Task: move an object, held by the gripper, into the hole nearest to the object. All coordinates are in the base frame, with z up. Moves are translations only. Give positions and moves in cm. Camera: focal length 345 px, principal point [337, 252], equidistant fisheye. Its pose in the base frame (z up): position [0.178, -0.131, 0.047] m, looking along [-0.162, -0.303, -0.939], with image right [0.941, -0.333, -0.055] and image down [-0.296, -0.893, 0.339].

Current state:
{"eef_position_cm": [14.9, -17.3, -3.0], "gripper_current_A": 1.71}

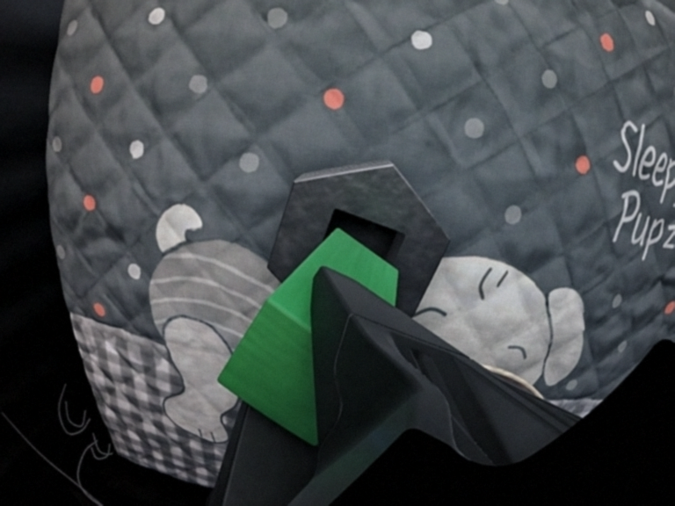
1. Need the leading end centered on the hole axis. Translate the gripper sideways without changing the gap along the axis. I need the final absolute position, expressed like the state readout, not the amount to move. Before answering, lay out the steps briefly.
Now at [14.9, -17.3, -3.0]
Move by [0.5, 0.5, 0.0]
x: 14.9 + 0.5 = 15.4
y: -17.3 + 0.5 = -16.8
z: -3.0 + 0.0 = -3.0
Answer: [15.4, -16.8, -3.0]
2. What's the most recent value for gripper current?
1.71 A
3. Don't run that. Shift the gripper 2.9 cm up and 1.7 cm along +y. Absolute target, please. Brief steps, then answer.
Now at [14.9, -17.3, -3.0]
Move by [0.0, 1.7, 2.9]
x: 14.9 + 0.0 = 14.9
y: -17.3 + 1.7 = -15.6
z: -3.0 + 2.9 = -0.1
Answer: [14.9, -15.6, -0.1]
